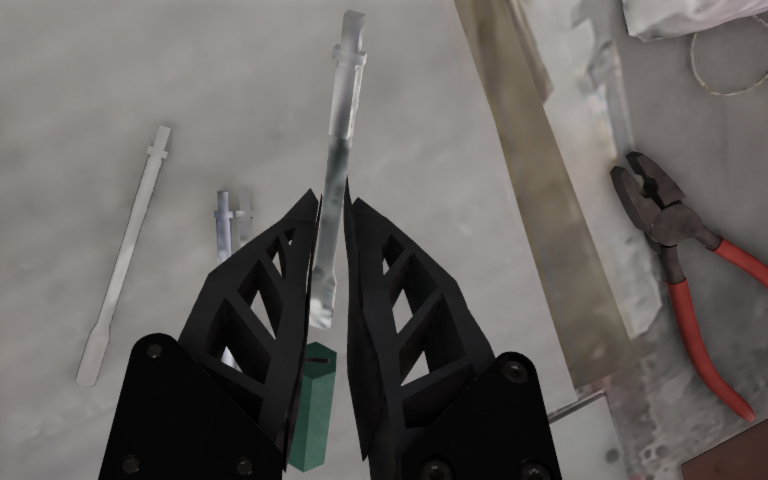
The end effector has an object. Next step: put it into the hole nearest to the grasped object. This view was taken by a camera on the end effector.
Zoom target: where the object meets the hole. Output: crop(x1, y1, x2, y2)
crop(190, 220, 380, 410)
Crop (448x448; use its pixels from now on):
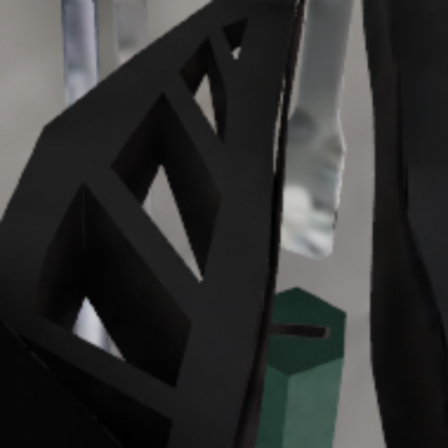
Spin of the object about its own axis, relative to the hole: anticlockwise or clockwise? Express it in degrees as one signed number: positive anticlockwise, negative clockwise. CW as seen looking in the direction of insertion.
-17
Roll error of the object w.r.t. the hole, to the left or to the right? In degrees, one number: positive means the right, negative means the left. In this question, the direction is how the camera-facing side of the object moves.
-17
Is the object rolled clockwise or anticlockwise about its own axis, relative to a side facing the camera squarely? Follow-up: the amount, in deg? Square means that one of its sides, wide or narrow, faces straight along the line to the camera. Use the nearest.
16° clockwise
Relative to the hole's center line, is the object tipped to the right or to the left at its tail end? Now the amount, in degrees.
1° right
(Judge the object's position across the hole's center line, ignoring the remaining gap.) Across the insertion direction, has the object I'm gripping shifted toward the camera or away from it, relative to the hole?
It has shifted toward the camera.
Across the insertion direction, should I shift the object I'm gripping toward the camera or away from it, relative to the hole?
I should shift it away from the camera.
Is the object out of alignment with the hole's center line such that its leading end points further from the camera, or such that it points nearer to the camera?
Further
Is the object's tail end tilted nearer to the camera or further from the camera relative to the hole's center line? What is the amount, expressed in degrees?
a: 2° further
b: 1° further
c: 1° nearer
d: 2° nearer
d
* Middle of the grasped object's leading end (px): (299, 251)
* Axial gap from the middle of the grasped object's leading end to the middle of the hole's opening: 19.2 mm
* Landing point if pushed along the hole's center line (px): (289, 353)
